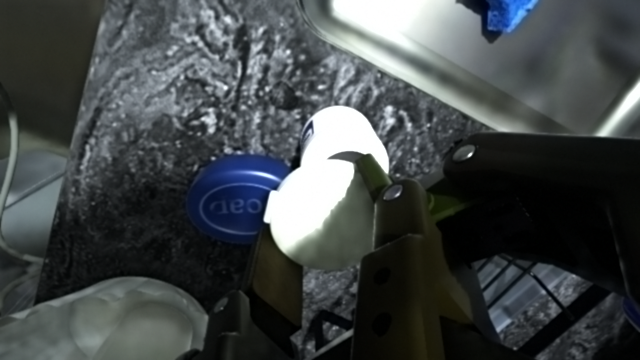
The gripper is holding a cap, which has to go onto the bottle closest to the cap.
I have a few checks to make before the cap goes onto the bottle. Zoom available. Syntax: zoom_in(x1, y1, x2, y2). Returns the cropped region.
zoom_in(210, 20, 470, 280)
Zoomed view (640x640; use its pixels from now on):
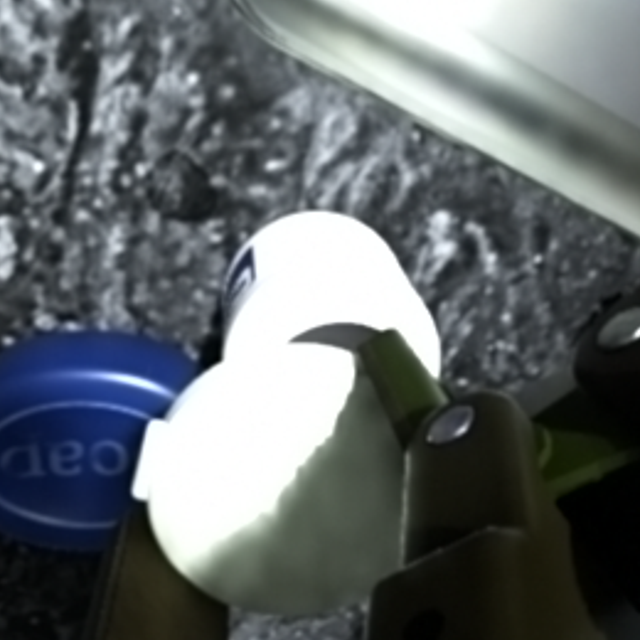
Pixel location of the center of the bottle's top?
[339, 398]
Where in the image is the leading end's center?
[292, 474]
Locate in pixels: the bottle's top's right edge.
[428, 378]
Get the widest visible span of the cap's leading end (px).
282
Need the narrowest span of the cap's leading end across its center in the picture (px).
243
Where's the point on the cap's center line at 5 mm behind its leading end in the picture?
[295, 491]
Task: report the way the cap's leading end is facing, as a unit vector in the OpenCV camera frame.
[-0.05, -0.42, 0.90]
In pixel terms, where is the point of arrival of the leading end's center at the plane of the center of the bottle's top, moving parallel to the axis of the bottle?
[275, 357]
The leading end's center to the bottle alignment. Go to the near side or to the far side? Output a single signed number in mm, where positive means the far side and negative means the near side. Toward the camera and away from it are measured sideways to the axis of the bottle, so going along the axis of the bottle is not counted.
12.0
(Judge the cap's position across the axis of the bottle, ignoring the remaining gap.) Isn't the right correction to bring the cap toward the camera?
No
